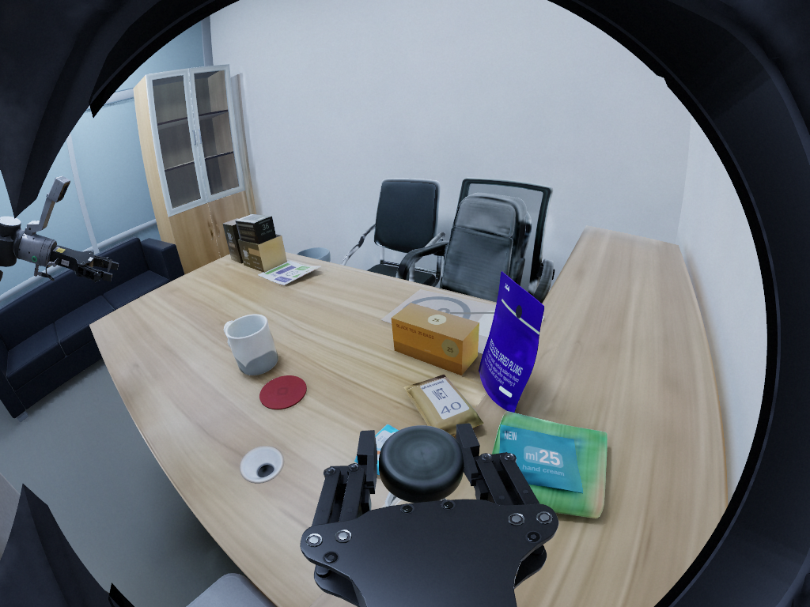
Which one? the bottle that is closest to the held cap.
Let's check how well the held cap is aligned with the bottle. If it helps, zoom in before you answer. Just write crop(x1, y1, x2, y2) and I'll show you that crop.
crop(300, 340, 530, 570)
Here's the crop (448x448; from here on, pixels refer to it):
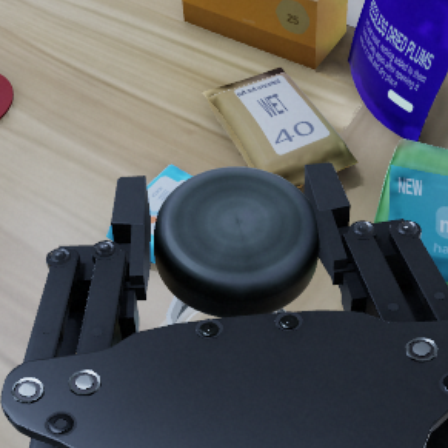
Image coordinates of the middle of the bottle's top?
x=221, y=316
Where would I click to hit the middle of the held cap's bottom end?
x=236, y=251
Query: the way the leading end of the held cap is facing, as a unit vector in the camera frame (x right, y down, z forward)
[-0.01, 0.88, 0.48]
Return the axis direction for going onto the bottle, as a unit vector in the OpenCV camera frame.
[0.07, 0.87, 0.49]
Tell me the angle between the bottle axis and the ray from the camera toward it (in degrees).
29
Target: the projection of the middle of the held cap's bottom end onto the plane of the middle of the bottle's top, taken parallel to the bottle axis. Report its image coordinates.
x=242, y=345
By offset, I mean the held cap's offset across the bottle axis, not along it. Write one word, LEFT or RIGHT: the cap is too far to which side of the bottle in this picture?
RIGHT
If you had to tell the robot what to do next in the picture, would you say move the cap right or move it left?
I'd say move it left.
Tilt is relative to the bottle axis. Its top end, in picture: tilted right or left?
right
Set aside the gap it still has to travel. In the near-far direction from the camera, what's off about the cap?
It's too near the camera.
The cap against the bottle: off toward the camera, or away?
toward the camera
